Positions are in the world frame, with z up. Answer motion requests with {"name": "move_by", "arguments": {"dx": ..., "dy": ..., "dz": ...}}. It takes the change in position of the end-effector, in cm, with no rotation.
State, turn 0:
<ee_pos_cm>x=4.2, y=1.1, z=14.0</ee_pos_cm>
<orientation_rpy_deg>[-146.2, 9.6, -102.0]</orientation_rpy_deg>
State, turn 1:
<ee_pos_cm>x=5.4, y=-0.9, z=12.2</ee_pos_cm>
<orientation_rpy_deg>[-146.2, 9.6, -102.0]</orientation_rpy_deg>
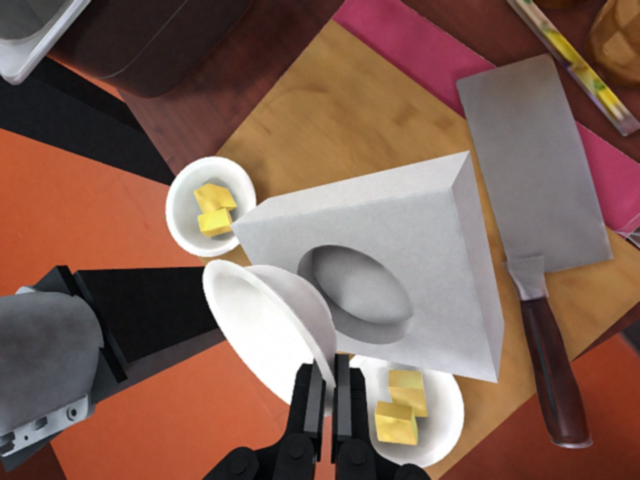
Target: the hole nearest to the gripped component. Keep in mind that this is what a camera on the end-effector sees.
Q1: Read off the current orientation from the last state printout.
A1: [-146.2, 9.6, -102.0]

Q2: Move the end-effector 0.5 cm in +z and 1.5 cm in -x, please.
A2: {"name": "move_by", "arguments": {"dx": -1.5, "dy": 0.0, "dz": 0.5}}

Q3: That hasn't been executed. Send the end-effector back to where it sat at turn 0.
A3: {"name": "move_by", "arguments": {"dx": -1.2, "dy": 2.0, "dz": 1.8}}
